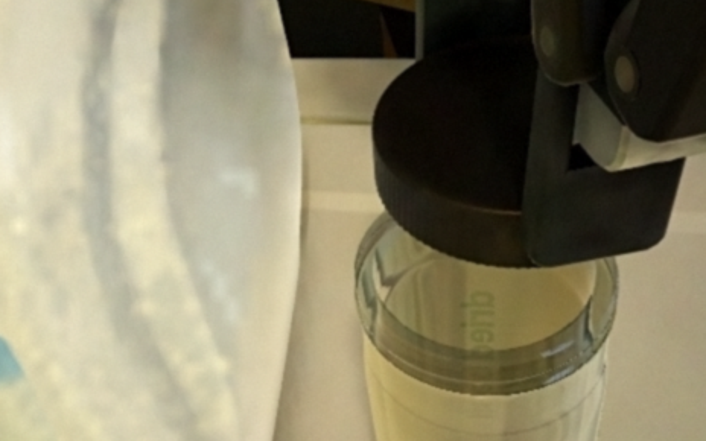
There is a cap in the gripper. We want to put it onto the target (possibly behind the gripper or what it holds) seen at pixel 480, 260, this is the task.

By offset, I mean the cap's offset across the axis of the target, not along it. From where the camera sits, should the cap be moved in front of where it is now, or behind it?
in front

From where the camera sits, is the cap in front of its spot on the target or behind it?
behind

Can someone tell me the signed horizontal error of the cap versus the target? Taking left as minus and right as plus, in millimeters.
+5.4 mm

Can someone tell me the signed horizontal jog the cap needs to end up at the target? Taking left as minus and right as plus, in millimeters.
-5.4 mm
